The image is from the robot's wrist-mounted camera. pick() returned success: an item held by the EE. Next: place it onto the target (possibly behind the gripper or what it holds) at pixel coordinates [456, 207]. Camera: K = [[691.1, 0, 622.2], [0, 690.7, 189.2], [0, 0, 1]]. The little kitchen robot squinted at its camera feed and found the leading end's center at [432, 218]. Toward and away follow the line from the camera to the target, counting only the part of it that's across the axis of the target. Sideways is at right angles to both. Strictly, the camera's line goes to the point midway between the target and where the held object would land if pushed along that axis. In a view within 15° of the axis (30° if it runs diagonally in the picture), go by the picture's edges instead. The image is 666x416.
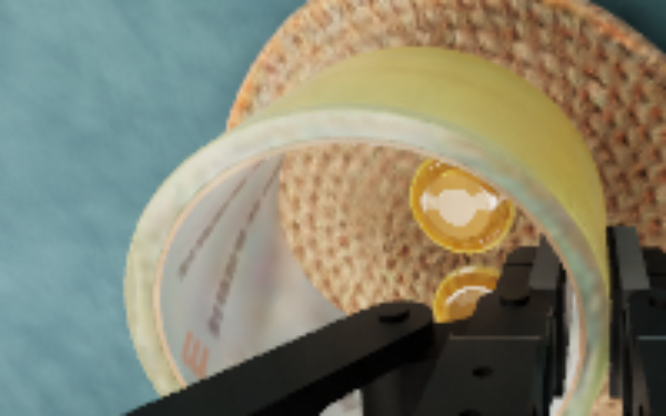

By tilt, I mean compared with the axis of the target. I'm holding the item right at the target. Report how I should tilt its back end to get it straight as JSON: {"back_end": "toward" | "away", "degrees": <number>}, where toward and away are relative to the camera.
{"back_end": "away", "degrees": 8}
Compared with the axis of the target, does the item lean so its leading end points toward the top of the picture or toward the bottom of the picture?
up
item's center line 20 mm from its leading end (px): [415, 255]
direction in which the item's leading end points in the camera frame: [-0.05, -0.39, 0.92]
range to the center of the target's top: 19.4 cm
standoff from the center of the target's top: 10.7 mm
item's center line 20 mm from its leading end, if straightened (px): [395, 249]
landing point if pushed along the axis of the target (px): [450, 204]
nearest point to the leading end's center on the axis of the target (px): [439, 221]
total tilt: 14°
